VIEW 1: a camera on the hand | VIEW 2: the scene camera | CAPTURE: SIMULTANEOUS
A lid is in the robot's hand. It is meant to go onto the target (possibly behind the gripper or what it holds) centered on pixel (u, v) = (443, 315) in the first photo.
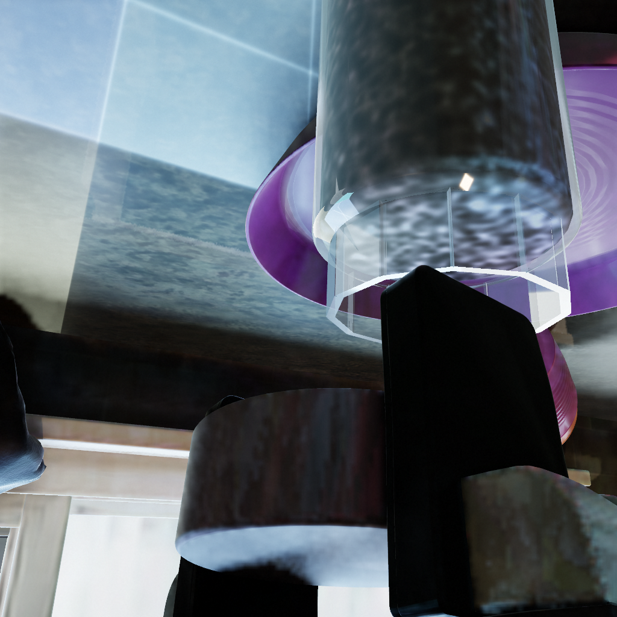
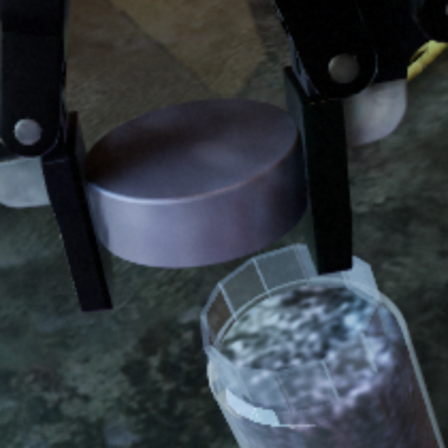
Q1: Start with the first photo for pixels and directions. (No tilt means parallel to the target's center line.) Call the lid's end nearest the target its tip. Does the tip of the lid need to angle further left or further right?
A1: Further right
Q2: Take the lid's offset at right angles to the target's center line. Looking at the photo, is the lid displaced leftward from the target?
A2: Yes
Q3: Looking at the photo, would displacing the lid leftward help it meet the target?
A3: No
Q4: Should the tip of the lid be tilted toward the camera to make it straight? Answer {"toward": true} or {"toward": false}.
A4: {"toward": true}
